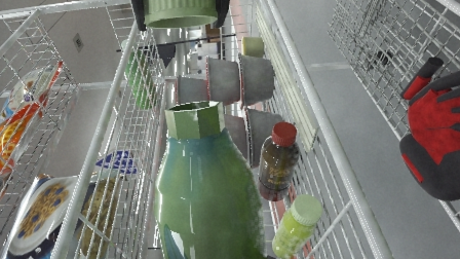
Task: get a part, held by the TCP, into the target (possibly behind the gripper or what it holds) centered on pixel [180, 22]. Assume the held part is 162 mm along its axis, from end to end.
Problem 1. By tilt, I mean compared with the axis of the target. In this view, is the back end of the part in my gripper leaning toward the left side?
No

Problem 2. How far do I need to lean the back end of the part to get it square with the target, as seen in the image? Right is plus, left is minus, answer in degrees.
-3°

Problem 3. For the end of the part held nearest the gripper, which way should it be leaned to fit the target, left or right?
left

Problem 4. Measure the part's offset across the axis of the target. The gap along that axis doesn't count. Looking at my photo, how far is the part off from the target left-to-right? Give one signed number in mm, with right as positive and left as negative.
+2 mm

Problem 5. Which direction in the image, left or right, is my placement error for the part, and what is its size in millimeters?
Right, 2 mm
